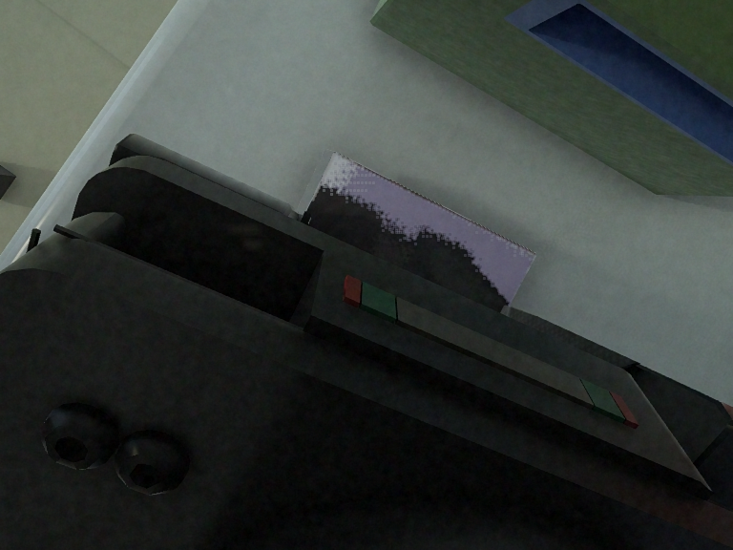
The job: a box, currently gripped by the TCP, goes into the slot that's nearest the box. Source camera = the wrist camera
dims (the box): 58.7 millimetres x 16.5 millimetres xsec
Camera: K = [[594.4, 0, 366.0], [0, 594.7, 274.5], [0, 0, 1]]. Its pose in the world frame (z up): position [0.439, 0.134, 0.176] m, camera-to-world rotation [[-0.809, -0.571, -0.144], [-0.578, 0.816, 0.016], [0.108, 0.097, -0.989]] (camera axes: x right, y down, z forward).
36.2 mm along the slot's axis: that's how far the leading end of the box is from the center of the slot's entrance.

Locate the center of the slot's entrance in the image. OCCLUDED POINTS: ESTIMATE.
[671, 96]
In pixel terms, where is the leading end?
[431, 201]
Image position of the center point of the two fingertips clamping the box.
[391, 289]
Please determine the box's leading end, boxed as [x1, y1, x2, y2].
[325, 148, 538, 254]
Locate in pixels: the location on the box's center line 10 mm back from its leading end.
[414, 236]
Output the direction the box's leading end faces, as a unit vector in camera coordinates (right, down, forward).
[0.44, -0.89, -0.14]
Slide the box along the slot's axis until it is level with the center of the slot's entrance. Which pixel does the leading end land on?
[494, 72]
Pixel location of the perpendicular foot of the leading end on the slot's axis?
[590, 258]
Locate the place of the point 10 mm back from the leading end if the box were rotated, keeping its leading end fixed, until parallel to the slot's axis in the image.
[414, 236]
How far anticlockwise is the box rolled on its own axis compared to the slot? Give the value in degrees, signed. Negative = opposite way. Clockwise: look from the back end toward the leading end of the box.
-1
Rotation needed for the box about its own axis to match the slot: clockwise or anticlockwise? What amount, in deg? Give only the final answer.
1° anticlockwise
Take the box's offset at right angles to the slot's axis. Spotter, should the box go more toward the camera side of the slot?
Yes
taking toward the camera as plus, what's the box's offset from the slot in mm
-25.0 mm
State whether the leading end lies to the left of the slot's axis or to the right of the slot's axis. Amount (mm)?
37.5 mm left
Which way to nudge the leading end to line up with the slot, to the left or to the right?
right
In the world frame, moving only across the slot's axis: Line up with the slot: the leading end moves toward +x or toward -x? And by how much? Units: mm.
27.8 mm -x
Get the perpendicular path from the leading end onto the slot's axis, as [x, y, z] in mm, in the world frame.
[-27.8, -4.7, 35.1]
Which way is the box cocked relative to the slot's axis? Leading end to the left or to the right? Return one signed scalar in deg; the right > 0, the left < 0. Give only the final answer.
+1
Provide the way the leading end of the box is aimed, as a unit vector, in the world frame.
[0.17, -0.98, 0.10]
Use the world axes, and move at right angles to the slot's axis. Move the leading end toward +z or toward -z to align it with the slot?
+z
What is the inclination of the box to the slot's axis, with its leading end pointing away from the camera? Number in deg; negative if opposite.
-5
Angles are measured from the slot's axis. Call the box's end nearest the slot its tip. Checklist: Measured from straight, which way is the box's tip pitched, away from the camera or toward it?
The tip is pitched 5° toward the camera.
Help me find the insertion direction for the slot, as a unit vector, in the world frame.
[0.17, -0.99, 0.00]
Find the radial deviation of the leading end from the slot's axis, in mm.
45.0
